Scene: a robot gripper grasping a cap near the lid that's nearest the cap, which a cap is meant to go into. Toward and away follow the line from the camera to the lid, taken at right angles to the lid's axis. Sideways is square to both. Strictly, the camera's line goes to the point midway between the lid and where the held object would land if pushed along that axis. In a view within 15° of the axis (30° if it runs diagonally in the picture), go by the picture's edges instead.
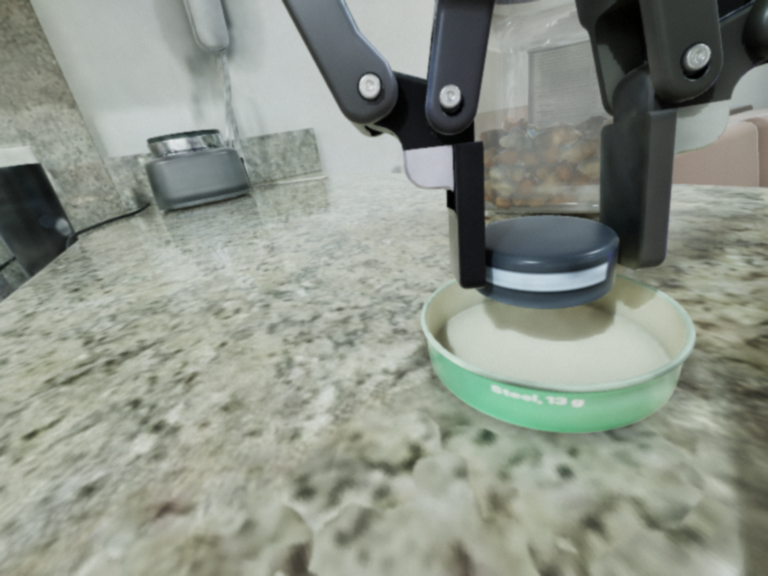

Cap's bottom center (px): [537, 277]
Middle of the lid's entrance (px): [539, 306]
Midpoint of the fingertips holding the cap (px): [544, 272]
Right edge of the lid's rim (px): [682, 313]
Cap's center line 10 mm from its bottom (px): [538, 247]
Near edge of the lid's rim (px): [537, 381]
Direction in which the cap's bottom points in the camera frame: [0.15, 0.89, 0.43]
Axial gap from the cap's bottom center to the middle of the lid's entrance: 8.4 mm
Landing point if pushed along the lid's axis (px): [536, 301]
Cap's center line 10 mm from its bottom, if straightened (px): [538, 246]

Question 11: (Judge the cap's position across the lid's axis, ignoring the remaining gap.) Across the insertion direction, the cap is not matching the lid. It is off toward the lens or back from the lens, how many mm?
Back from the lens, 3.7 mm.

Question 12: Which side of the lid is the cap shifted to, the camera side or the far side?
The far side, 3.7 mm.

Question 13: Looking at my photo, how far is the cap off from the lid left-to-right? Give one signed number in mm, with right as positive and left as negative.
-0.9 mm

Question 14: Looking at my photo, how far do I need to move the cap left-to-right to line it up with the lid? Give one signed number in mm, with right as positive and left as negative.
+0.9 mm

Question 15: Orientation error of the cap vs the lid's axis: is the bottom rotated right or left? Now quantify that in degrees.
1° left
